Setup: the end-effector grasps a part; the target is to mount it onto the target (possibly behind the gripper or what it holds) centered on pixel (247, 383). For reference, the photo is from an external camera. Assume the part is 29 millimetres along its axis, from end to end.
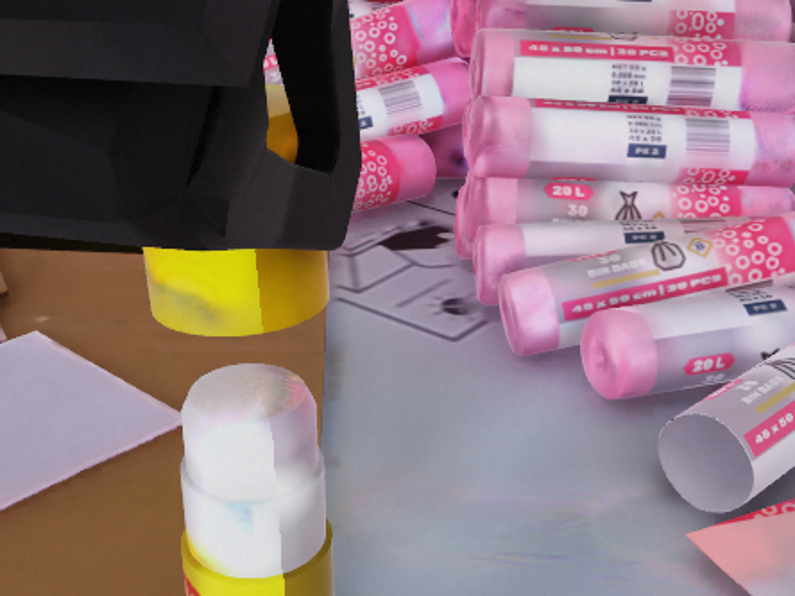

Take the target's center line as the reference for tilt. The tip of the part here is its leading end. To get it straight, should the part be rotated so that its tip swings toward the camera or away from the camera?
Away from the camera
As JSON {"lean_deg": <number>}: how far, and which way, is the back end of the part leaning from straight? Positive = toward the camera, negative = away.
{"lean_deg": -3.5}
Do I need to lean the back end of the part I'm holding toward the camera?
Yes.
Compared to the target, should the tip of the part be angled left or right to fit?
Left.
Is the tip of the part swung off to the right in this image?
Yes.
